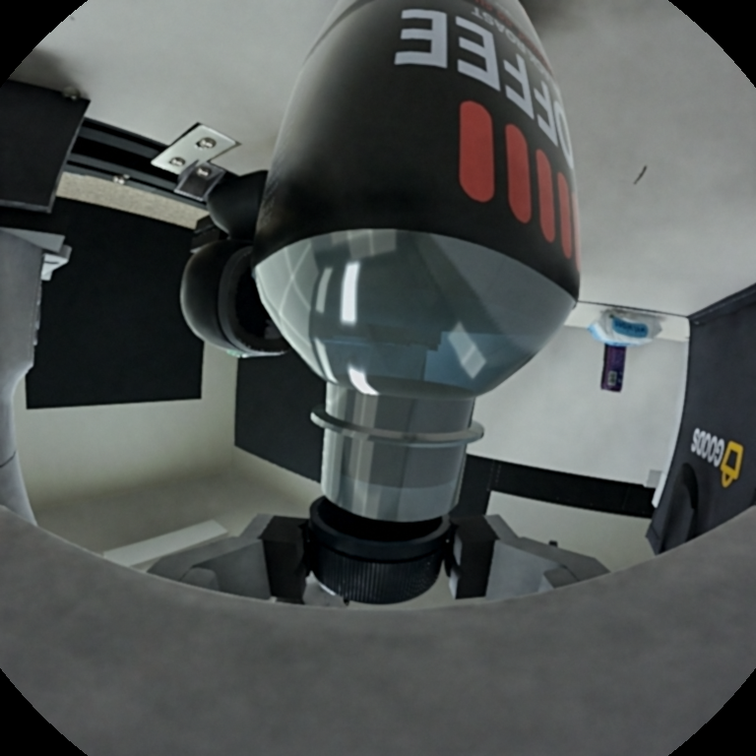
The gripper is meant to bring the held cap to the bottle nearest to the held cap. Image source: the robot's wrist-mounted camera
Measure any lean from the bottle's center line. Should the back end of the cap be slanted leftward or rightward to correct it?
It should be slanted leftward.

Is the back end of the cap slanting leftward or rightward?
It slants rightward.

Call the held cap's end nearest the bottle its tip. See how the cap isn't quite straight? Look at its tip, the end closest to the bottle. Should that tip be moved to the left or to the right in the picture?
Right

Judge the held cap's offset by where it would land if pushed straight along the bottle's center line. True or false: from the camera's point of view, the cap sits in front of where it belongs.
False

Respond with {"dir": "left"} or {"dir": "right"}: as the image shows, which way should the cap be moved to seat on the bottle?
{"dir": "right"}

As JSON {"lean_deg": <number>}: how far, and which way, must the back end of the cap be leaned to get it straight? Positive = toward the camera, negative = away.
{"lean_deg": -4}

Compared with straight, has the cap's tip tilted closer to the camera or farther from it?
Farther from the camera.
